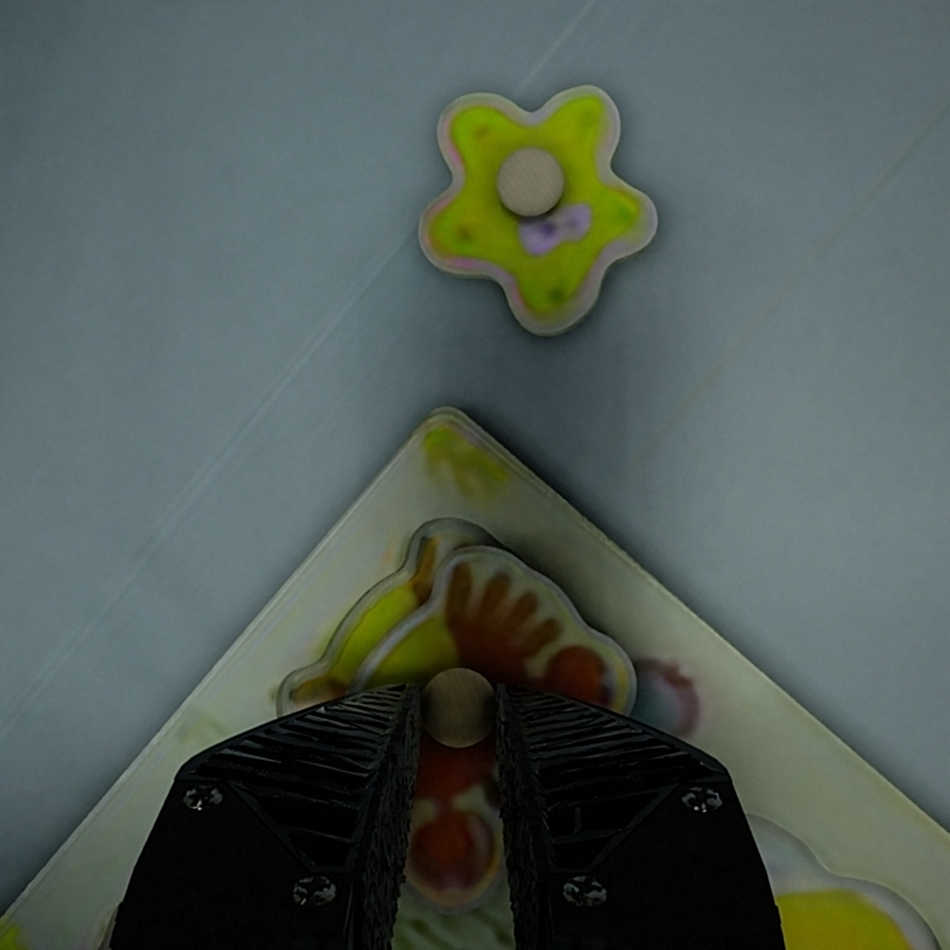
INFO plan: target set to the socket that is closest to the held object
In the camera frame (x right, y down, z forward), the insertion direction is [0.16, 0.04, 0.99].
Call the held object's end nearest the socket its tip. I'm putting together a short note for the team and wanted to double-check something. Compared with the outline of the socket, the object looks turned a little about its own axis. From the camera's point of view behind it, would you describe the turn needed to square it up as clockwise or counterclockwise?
Clockwise

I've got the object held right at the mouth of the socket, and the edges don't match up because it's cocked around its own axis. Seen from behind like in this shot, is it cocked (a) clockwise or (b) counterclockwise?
b

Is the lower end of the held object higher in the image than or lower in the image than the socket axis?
Lower

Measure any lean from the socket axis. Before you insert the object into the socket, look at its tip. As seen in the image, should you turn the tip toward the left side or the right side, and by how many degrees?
The right side, 10 degrees

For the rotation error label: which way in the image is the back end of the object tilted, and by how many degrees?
Right, 10°

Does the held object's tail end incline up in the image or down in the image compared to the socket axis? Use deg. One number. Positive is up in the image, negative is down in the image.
13

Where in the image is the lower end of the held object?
(465, 723)

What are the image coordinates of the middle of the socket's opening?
(431, 681)

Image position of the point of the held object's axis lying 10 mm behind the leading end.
(465, 721)

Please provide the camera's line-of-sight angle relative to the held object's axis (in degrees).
3°

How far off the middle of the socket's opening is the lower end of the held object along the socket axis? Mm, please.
Can't tell exactly when looking along the axis: roughly 6 to 29 mm. A look from the side would help.

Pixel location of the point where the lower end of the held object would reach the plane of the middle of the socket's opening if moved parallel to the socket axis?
(480, 706)

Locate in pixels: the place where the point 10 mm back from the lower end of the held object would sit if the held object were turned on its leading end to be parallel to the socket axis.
(455, 734)
